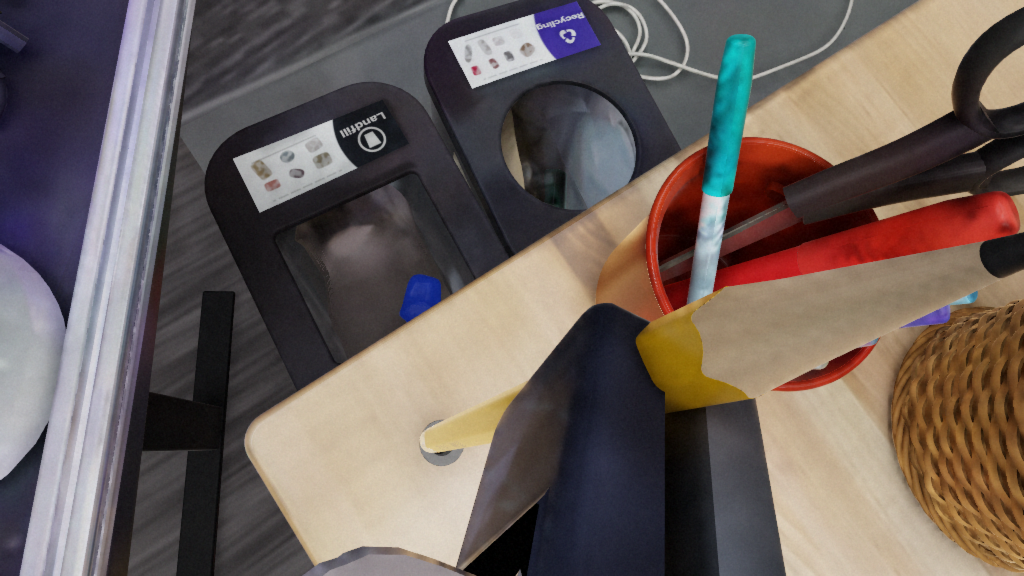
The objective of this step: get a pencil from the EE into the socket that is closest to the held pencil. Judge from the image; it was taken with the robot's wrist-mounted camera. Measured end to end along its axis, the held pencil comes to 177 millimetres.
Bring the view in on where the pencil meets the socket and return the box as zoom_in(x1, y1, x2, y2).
zoom_in(370, 380, 470, 480)
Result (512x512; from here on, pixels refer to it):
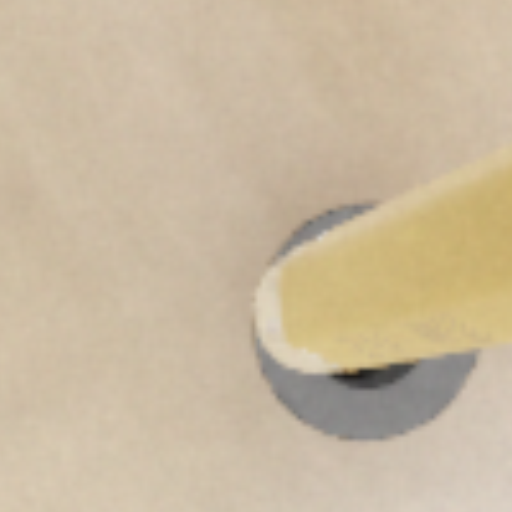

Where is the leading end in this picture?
[316, 308]

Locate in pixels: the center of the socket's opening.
[369, 320]

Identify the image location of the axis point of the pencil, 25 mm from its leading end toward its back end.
[380, 287]

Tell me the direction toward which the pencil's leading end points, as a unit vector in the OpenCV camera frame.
[-0.26, 0.28, 0.92]

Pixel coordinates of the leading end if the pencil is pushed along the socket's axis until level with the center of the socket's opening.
[304, 307]

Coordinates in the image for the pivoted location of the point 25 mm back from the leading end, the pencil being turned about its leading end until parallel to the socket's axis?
[327, 310]

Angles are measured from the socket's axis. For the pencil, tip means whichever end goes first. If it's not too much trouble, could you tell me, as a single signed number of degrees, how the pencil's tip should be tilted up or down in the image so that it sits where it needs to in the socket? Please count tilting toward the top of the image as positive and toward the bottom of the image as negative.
+3°

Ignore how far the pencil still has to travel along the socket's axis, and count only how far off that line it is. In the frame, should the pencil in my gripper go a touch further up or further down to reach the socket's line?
down

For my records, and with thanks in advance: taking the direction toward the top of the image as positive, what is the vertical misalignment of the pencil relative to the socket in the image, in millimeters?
+1 mm

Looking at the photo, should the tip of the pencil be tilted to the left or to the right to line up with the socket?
To the right.

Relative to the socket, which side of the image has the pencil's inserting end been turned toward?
Left
